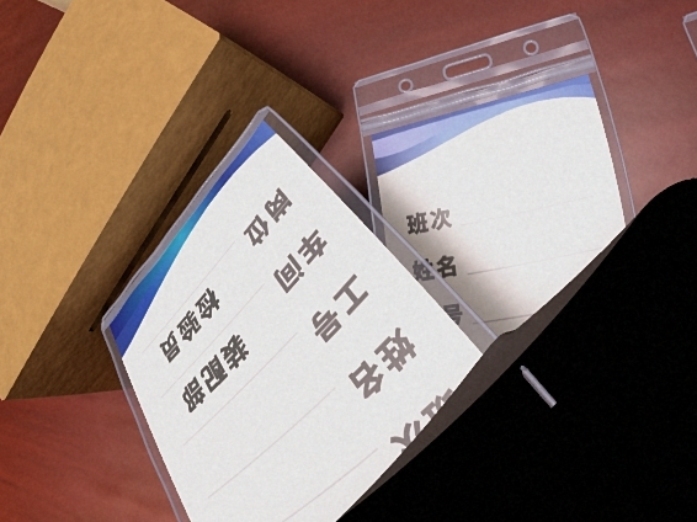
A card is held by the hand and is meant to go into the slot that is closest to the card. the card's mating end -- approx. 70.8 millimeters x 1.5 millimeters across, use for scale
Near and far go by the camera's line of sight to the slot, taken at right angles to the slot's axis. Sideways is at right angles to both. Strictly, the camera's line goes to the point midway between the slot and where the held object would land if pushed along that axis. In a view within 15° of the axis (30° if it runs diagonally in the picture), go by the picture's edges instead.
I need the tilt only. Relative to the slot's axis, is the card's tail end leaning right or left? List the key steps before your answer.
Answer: Leading end at (174, 223)
50 mm back along its center line: (275, 396)
If it were straight, that would be at (319, 380)
The difference has a component of 42.7 px left
At about 5.49 px/mm, that's 42.7 / 5.49 = 7.8 mm
Its tail end leans asin(7.8 / 50) = 9° that way, so its leading end points right
Answer: left

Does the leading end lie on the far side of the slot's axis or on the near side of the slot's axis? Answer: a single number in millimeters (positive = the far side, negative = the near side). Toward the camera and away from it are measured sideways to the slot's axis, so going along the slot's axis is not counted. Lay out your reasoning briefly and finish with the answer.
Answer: Leading end at (174, 223), slot at (153, 231)
Gap along the axis ≈ 7.5 mm
Pushed straight in, it lands at (157, 205)
Its miss has a component of 17.1 px to the near side
Scale that way ≈ 2.49 px/mm
Offset = 17.1 / 2.49 = 6.9 mm
Answer: -6.9

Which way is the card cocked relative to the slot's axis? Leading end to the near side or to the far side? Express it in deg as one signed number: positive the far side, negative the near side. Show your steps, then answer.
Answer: If it were straight, the card would be seen about 54° from end-on
It's seen about 45° from end-on
Its tail end leans 54 - 45 = 9° to the near side, so its leading end points to the far side
Answer: 9

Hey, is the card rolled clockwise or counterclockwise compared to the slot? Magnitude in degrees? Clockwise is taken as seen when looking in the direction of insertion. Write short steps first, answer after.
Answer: Across its leading end, its midline runs from (101, 320) to (262, 106)
Matched to the slot, that would run from (103, 320) to (260, 105)
So it's rolled about 1° clockwise
Answer: 1° clockwise

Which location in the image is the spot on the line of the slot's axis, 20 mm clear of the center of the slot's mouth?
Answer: (198, 283)
